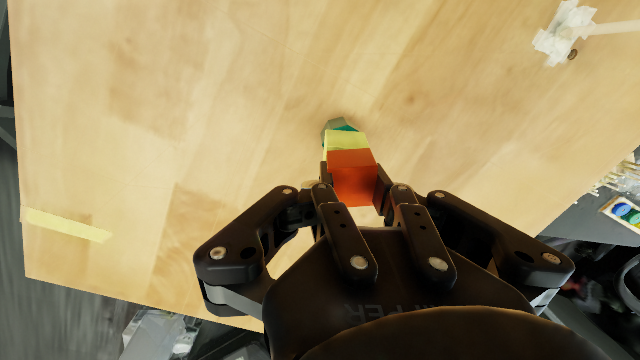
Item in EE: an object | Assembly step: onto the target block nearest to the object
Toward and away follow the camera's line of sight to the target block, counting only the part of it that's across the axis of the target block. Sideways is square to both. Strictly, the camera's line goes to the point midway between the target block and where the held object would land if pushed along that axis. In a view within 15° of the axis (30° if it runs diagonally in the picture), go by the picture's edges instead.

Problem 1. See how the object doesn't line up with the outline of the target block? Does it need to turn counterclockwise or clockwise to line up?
clockwise
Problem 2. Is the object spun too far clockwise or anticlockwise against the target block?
anticlockwise
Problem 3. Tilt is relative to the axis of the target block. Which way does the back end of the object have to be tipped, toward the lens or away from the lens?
Toward the lens
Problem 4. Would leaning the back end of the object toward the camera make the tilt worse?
No
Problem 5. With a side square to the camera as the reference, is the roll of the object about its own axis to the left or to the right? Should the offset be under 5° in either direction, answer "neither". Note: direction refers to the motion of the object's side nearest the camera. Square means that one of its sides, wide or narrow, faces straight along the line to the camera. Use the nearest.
Right
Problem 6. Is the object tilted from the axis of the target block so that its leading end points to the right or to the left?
Right
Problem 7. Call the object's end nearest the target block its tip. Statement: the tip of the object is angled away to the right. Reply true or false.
true
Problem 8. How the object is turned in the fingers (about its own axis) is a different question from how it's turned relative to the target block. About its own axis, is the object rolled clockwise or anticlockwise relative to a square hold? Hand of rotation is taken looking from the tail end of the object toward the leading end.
Anticlockwise
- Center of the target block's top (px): [346, 164]
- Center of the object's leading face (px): [348, 167]
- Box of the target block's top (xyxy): [323, 145, 371, 181]
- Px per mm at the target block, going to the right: 1.3
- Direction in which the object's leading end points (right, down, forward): [-0.03, -0.54, 0.84]
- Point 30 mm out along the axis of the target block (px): [353, 181]
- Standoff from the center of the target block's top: 6.1 mm
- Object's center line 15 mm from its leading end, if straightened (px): [351, 176]
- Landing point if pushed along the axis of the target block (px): [347, 164]
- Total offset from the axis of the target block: 0.4 mm
